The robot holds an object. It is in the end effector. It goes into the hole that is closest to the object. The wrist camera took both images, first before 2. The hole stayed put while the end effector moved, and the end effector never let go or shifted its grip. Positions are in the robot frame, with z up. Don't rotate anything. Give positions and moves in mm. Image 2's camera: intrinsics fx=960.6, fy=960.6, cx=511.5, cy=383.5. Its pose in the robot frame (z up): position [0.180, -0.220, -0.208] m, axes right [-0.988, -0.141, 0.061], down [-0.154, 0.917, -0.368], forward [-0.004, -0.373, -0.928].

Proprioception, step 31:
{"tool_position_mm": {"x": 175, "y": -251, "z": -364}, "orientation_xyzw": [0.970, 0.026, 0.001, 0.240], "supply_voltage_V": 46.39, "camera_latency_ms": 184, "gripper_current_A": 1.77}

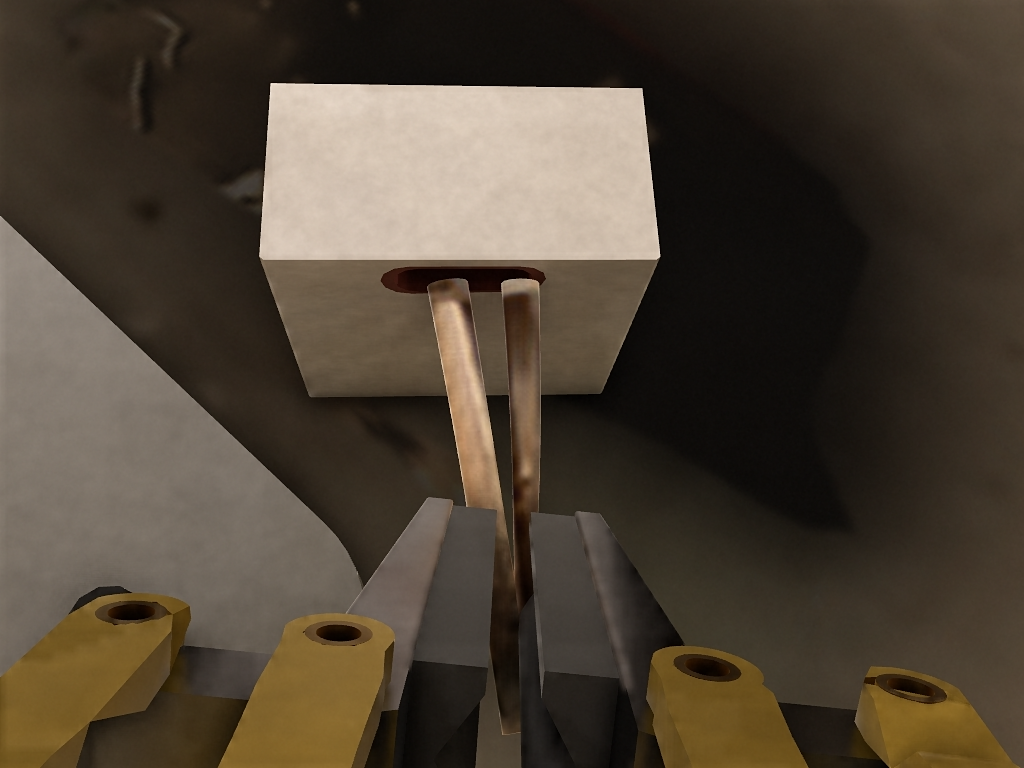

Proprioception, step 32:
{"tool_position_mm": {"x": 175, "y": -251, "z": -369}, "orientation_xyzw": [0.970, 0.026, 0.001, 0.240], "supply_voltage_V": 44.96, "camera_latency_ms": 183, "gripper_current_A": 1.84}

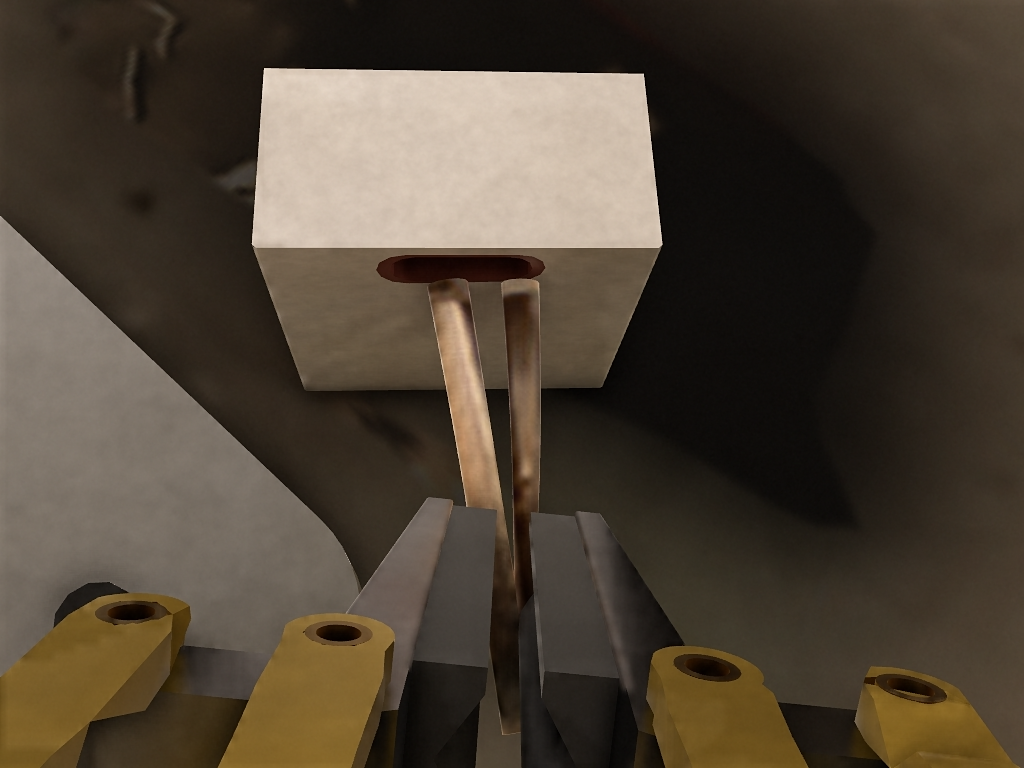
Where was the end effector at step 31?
{"x": 175, "y": -251, "z": -364}

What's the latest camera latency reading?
183 ms
